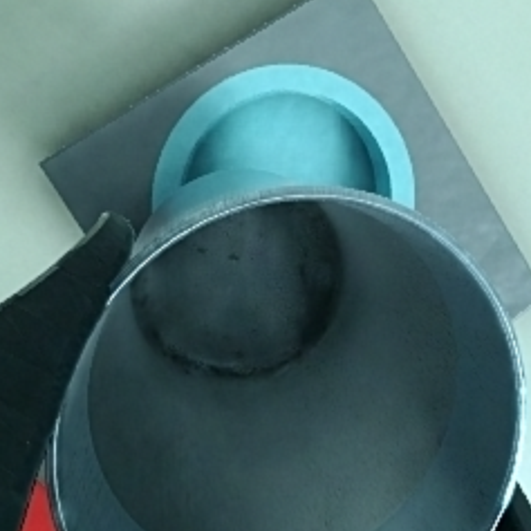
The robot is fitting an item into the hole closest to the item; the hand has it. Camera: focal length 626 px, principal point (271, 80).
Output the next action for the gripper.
Tilt the item's rear end 3 degrees toward the top of the picture, pivoting on its leading end. Move the item 17 mm to the right and 19 mm toward the top of the picture. Then slide it straight in.

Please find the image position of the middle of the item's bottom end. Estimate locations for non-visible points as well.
(238, 273)

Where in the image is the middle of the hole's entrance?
(289, 199)

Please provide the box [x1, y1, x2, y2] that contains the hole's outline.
[178, 89, 391, 309]

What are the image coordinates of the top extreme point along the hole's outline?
(289, 89)

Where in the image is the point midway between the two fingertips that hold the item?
(280, 356)

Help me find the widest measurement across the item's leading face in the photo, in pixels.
210 px

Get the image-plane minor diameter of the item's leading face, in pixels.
197 px

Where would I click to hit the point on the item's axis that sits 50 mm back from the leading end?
(271, 352)

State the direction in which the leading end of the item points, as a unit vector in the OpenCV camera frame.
[-0.18, -0.02, 0.98]

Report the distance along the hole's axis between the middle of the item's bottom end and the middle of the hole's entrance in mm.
10 mm

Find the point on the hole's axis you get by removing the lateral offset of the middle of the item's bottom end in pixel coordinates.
(297, 204)

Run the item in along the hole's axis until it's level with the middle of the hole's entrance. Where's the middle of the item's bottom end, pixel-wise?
(232, 264)
